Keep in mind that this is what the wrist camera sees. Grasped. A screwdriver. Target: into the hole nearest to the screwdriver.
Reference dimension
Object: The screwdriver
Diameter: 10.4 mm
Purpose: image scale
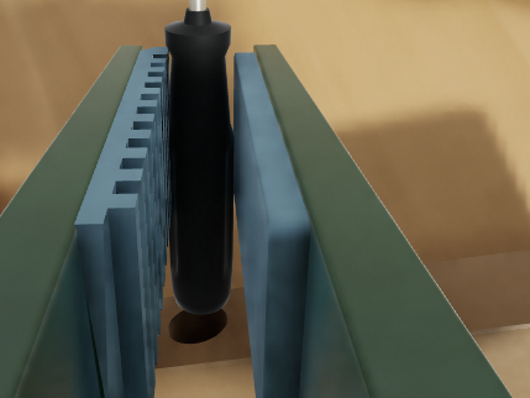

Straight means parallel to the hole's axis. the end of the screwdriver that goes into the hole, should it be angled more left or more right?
right
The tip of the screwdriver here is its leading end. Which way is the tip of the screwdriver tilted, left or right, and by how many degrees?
Left, 8 degrees
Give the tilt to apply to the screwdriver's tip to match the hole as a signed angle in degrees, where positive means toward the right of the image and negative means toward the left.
+8°
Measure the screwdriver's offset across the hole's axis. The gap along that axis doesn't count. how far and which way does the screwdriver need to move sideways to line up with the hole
1.6 mm left
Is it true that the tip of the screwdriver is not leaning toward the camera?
Yes
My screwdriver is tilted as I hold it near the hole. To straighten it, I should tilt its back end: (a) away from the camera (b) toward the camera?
a
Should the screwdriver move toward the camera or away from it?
away
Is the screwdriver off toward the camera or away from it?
toward
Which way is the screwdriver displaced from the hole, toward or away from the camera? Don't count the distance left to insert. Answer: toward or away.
toward
